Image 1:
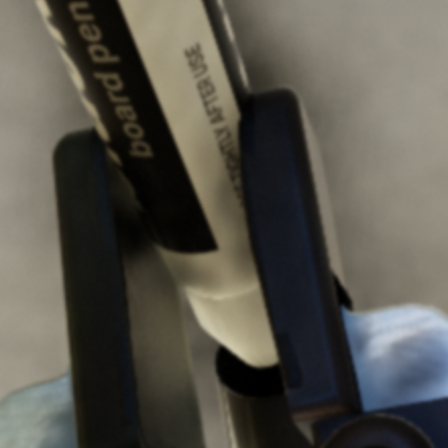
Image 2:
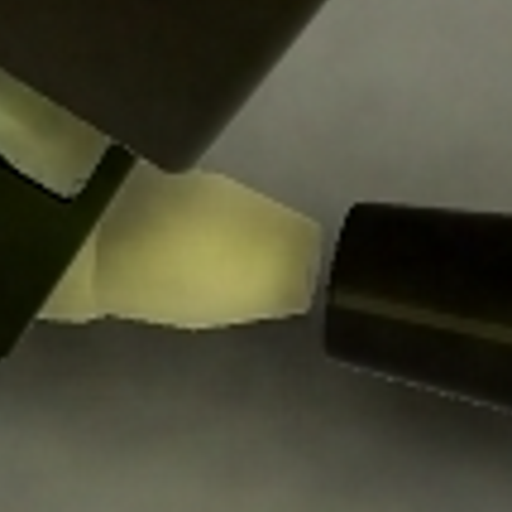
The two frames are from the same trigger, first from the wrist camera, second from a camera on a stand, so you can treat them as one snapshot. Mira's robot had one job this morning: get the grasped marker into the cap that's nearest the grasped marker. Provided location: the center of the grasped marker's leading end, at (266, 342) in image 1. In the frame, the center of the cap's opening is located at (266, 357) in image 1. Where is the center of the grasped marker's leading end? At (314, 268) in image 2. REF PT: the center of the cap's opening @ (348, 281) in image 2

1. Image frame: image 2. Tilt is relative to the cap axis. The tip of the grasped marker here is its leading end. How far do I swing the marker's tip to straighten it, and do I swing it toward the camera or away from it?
5°, toward the camera
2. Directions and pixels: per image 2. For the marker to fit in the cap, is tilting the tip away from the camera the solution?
No
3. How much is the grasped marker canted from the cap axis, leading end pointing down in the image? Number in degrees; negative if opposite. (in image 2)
-1
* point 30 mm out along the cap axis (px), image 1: (228, 200)
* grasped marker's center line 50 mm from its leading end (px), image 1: (156, 63)
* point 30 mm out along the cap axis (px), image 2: (45, 227)
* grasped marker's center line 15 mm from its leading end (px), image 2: (157, 242)
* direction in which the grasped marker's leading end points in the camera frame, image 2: [0.98, 0.15, -0.09]
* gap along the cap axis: 3 mm
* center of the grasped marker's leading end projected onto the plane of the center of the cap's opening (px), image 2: (349, 275)
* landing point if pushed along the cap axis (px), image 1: (270, 358)
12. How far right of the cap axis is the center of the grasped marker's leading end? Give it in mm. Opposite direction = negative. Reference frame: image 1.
0
